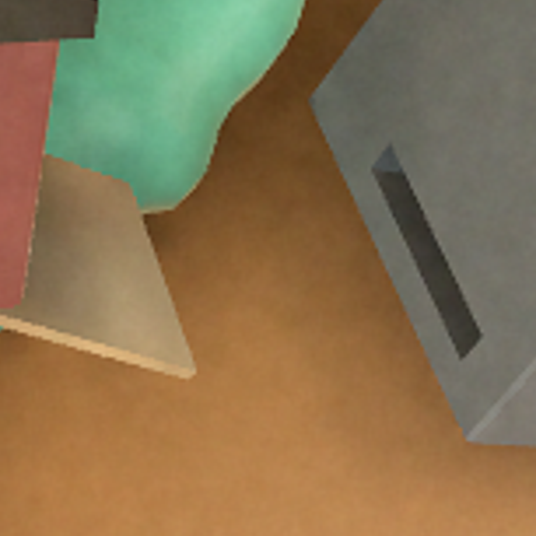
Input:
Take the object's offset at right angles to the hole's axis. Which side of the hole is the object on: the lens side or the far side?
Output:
the far side

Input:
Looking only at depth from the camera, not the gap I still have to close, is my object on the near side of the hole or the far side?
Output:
It's on the far side.

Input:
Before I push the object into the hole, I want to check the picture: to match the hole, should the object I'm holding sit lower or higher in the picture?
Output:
higher

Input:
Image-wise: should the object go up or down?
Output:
Up

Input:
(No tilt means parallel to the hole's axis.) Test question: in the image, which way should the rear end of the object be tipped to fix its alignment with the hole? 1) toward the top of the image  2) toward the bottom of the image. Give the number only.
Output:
2

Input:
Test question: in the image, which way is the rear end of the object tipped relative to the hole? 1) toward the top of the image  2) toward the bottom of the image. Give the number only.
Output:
1

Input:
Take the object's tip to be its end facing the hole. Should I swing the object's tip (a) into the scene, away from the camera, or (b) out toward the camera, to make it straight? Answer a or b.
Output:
b
